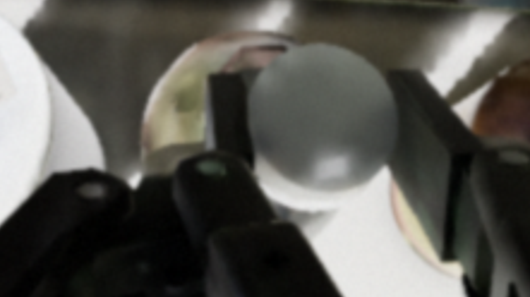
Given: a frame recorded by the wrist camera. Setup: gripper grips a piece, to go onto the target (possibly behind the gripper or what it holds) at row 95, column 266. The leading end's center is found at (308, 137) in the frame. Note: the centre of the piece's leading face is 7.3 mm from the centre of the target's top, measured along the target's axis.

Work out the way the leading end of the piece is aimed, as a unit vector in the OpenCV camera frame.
[-0.02, 0.43, 0.90]
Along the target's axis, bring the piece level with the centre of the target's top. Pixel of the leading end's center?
(304, 142)
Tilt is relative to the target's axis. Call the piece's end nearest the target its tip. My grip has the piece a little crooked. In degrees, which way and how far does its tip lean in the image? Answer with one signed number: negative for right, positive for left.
3°
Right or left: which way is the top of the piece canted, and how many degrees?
Right, 3 degrees
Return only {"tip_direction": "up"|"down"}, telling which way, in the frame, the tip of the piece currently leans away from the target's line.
{"tip_direction": "down"}
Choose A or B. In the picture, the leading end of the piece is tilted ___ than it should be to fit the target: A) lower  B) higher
A
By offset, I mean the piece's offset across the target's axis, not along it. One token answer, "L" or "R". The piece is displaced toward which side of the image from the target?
R
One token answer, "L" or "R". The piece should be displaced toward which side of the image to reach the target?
L
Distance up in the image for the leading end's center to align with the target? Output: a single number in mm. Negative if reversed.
10.9
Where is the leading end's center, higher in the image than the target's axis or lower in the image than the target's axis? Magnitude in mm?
lower, 10.9 mm
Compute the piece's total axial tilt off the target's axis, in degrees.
5 degrees
